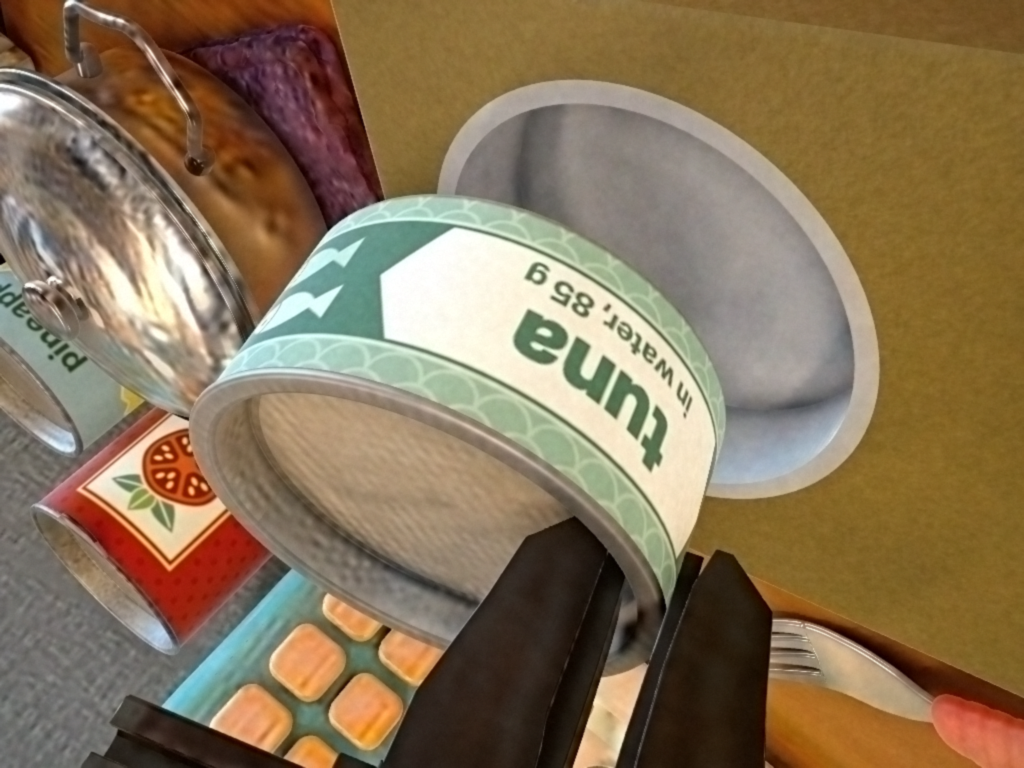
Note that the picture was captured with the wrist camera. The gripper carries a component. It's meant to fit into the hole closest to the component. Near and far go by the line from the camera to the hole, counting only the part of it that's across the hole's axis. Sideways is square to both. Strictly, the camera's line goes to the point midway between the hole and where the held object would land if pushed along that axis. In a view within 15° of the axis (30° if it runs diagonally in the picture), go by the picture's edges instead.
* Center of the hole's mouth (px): [632, 314]
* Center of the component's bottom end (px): [509, 366]
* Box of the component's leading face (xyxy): [312, 191, 728, 499]
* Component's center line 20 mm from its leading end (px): [453, 475]
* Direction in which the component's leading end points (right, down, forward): [0.38, -0.74, 0.56]
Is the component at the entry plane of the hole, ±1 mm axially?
No
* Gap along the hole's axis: 18 mm
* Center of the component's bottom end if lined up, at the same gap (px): [565, 390]
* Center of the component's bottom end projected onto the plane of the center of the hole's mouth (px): [579, 293]
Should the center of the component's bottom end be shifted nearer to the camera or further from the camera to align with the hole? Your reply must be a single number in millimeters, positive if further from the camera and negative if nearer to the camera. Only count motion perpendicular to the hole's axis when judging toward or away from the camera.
-5
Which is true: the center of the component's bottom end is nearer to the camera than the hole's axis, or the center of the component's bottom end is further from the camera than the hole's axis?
Further
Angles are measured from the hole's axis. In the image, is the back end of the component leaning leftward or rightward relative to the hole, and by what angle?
Rightward, 13°
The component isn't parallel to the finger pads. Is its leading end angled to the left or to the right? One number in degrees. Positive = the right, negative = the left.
+1
